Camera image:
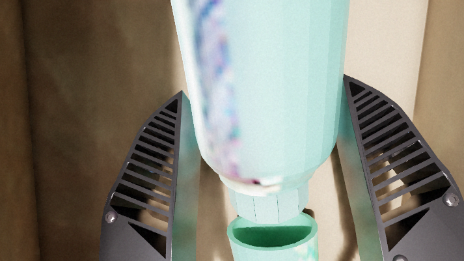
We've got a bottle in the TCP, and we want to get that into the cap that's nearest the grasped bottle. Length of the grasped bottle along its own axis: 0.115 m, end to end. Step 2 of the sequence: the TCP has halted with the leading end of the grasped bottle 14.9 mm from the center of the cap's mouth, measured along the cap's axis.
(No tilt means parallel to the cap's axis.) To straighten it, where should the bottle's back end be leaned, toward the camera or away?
It should be leaned away from the camera.

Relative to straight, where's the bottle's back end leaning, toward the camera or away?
It's leaning toward the camera.

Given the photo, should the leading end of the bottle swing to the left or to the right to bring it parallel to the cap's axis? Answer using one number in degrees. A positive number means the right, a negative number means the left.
0

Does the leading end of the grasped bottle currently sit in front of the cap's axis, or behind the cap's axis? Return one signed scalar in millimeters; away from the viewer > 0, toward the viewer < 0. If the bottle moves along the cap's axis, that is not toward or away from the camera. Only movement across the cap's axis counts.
-0.5
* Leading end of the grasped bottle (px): [269, 195]
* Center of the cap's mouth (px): [271, 226]
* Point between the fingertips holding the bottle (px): [261, 87]
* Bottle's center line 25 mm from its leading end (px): [264, 147]
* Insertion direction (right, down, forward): [0.12, 0.98, 0.18]
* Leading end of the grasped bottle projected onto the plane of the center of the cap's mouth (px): [272, 226]
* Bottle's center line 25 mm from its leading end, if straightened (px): [263, 139]
